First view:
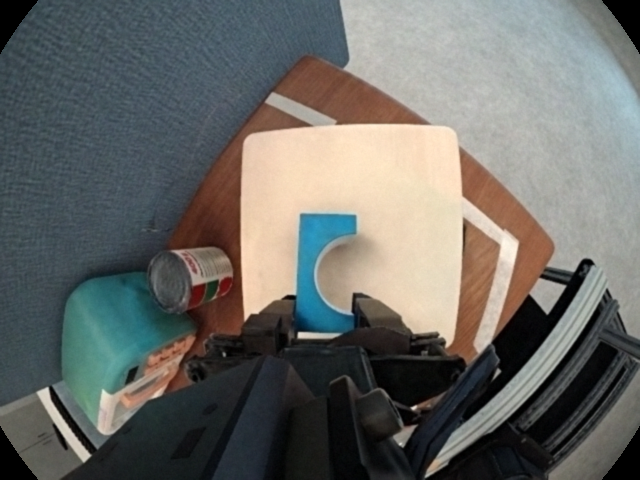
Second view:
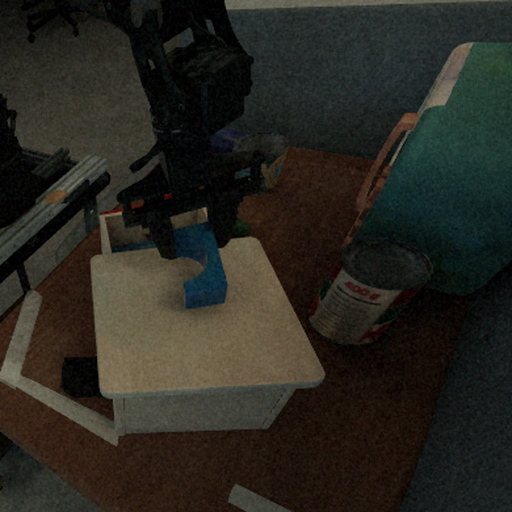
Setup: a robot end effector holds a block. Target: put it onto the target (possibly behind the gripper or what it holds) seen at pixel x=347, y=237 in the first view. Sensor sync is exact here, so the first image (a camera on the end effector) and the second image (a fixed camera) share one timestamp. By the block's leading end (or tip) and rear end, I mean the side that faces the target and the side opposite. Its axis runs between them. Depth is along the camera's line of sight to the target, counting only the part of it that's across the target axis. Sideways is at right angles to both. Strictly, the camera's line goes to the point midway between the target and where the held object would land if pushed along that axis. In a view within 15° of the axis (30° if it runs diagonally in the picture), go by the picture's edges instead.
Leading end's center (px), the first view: (327, 275)
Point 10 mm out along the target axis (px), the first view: (346, 237)
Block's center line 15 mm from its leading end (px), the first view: (326, 274)
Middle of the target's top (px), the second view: (187, 306)
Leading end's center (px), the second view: (197, 275)
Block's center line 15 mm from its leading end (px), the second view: (198, 265)
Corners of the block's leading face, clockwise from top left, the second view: (173, 249), (208, 241), (224, 303), (185, 309)
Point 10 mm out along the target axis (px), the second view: (188, 297)
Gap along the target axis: 11.6 mm
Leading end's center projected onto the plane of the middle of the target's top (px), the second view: (195, 284)
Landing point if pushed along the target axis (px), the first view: (329, 272)
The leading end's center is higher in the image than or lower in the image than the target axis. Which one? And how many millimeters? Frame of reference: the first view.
22.5 mm lower
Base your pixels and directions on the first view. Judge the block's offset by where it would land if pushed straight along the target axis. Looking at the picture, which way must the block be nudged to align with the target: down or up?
Up
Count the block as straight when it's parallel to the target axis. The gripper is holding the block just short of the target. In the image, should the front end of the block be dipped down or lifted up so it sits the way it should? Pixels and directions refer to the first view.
up
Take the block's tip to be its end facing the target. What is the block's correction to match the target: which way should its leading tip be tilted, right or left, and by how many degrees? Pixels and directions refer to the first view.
Right, 9 degrees
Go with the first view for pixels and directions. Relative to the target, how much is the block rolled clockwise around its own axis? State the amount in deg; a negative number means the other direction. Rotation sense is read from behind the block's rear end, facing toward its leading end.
0
